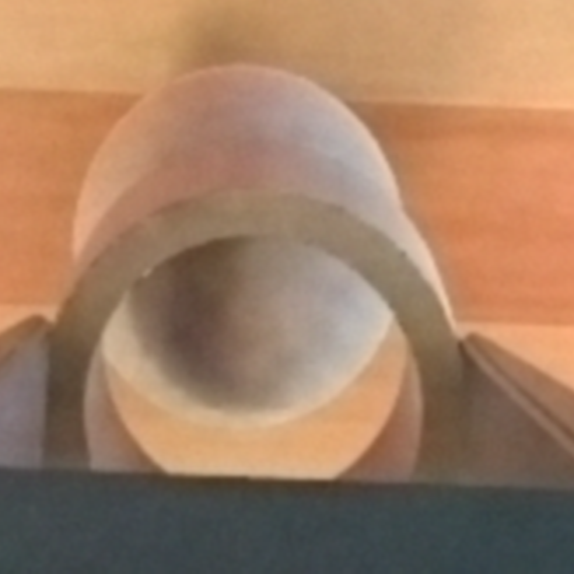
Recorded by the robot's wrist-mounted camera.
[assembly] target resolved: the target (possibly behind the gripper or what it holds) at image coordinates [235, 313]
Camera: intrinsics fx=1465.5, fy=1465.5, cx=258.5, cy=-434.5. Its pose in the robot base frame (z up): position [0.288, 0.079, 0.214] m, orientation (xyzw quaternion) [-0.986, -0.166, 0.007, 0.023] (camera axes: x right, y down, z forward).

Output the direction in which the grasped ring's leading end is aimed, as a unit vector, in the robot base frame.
[0.01, -0.04, -1.00]
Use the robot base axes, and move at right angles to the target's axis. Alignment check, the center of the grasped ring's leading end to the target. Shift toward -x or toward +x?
-x
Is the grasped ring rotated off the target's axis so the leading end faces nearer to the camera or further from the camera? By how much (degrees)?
3° further
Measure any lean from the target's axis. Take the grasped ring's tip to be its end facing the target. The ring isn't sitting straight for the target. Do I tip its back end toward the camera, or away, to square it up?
Away
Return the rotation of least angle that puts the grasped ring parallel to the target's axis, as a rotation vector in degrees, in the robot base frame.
[2, 1, 0]
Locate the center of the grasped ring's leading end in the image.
[254, 340]
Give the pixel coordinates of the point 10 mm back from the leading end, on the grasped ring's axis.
[253, 384]
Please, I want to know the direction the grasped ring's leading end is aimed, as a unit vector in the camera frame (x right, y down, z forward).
[0.00, 0.09, 1.00]
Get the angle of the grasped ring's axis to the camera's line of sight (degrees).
23
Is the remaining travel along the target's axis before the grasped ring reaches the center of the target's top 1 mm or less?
No
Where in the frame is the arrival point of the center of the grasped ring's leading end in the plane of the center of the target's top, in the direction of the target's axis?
[254, 310]
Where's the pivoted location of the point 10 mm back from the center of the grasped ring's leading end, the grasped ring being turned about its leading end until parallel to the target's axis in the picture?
[253, 388]
